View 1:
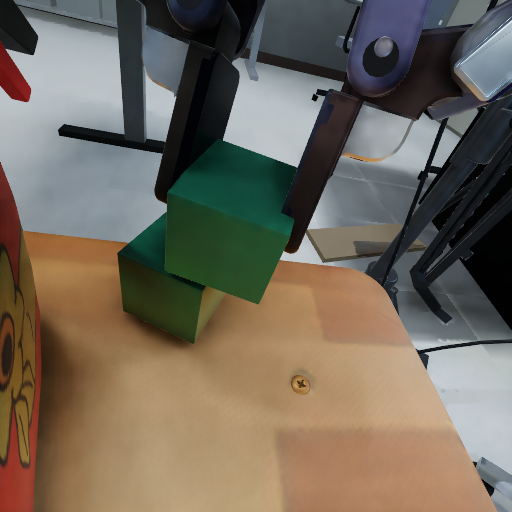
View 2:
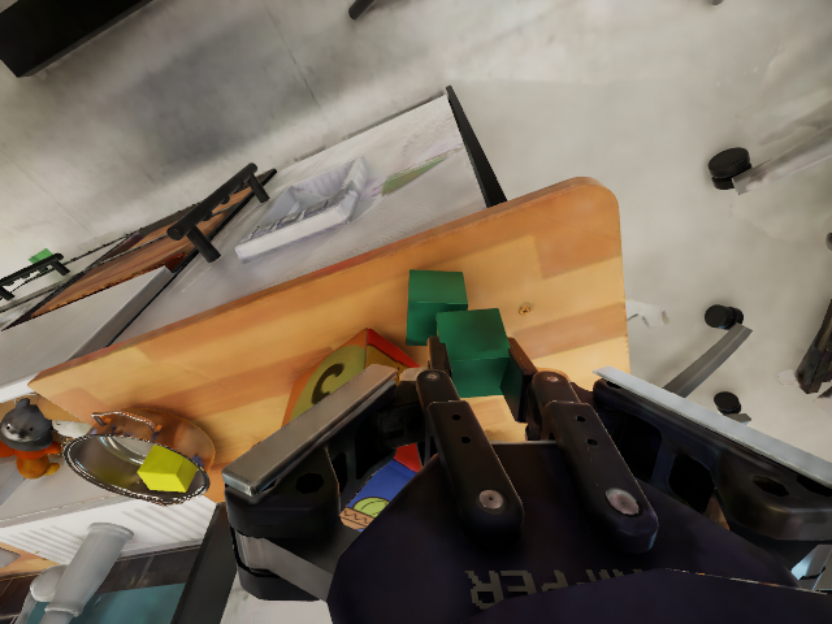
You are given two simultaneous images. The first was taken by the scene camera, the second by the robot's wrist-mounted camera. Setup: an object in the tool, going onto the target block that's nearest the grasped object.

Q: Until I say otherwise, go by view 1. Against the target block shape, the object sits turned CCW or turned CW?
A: CCW
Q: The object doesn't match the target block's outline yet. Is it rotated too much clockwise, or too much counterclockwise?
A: It's rotated too much counterclockwise.
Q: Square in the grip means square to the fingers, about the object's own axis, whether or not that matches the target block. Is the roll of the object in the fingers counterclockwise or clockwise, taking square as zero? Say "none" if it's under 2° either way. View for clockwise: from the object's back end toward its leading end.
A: counterclockwise
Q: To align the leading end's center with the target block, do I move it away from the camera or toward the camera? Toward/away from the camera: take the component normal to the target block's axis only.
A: away
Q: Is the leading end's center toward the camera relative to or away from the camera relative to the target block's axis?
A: toward
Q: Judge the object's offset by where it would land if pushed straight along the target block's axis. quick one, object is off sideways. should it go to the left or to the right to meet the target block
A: to the left
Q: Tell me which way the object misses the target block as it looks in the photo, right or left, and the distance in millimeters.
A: Right, 14.3 millimeters
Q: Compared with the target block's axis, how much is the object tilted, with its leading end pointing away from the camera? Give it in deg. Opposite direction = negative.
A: 7.0
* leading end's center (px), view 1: [227, 254]
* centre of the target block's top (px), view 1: [183, 244]
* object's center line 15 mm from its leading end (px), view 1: [235, 220]
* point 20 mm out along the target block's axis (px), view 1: [188, 193]
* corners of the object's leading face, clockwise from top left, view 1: [201, 211], [279, 239], [258, 305], [163, 271]
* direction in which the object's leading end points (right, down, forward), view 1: [-0.23, 0.64, 0.73]
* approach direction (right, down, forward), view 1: [-0.22, 0.73, 0.65]
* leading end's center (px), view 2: [466, 330]
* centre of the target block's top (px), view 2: [435, 326]
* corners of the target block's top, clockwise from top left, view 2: [407, 301], [469, 304], [461, 348], [405, 346]
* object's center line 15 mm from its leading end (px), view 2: [471, 354]
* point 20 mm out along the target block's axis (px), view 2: [437, 354]
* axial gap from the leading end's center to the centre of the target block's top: 3.2 mm
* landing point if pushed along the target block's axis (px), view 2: [465, 326]
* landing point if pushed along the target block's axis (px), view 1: [225, 261]
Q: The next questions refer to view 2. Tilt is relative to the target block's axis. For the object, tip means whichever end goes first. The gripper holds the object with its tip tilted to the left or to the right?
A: The tip is tilted to the left.
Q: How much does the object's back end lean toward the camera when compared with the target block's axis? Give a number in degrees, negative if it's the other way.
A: -6.7
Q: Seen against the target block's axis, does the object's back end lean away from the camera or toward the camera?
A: away
